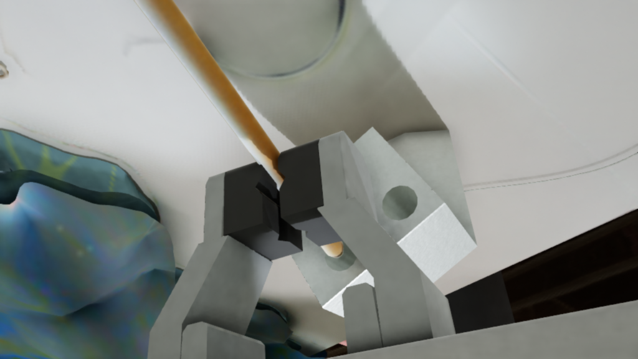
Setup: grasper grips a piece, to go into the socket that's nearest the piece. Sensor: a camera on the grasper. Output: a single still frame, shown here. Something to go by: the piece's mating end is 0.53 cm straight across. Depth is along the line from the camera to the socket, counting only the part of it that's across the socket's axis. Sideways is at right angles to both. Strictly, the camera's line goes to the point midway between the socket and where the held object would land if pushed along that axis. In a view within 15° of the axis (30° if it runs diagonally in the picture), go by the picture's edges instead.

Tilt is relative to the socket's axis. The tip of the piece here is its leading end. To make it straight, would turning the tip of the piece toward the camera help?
No

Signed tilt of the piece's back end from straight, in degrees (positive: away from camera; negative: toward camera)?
+8°

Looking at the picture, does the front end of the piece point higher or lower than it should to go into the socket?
lower

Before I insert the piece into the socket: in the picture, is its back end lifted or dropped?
Lifted
